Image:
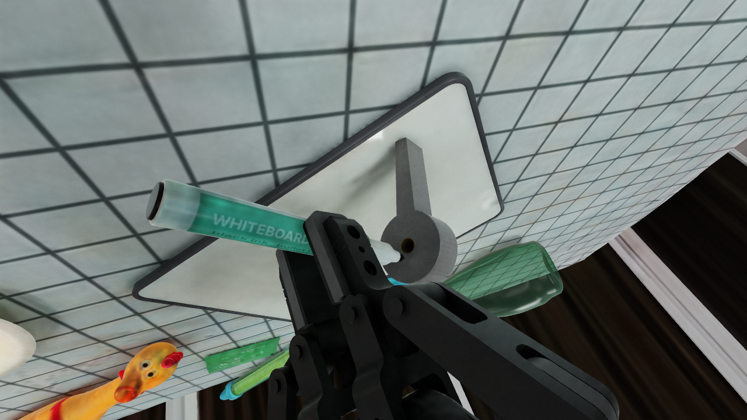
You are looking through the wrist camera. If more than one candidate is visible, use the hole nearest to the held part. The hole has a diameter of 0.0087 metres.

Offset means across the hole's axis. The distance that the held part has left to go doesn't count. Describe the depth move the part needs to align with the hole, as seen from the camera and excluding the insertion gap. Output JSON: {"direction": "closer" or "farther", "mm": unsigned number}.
{"direction": "farther", "mm": 2.0}
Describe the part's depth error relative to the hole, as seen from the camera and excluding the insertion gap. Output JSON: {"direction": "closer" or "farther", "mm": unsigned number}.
{"direction": "closer", "mm": 2.0}
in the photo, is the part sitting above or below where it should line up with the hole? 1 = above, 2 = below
2
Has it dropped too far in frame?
Yes
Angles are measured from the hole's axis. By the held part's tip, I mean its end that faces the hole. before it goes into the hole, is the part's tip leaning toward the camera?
yes
